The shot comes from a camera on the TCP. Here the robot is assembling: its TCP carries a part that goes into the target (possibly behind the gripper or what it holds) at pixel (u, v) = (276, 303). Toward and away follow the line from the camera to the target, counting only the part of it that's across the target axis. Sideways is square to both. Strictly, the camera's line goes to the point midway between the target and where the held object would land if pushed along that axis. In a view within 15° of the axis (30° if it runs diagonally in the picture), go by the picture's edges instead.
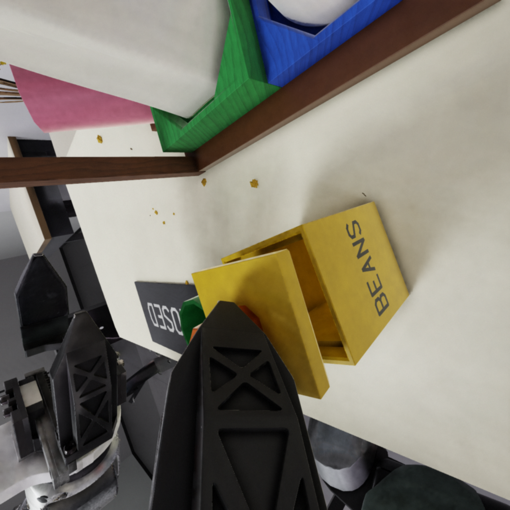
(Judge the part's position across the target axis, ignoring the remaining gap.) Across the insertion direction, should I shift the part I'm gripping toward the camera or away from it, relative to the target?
I should shift it away from the camera.
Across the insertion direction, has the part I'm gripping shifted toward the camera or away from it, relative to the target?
It has shifted toward the camera.
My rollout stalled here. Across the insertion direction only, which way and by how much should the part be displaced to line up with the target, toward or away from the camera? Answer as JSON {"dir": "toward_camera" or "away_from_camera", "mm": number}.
{"dir": "away_from_camera", "mm": 2}
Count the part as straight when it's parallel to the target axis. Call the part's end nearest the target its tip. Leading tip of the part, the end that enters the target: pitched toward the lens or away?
Away
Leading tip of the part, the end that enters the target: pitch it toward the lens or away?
Toward the lens
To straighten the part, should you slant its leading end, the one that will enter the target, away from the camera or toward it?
toward
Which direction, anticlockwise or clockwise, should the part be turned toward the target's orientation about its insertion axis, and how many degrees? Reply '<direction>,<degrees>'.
anticlockwise,5
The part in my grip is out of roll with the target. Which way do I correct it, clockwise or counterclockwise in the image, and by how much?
Counterclockwise, by 5°.
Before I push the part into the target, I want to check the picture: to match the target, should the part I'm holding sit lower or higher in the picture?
higher
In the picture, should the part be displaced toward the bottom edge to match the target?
No
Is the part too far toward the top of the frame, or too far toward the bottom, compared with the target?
Too far toward the bottom
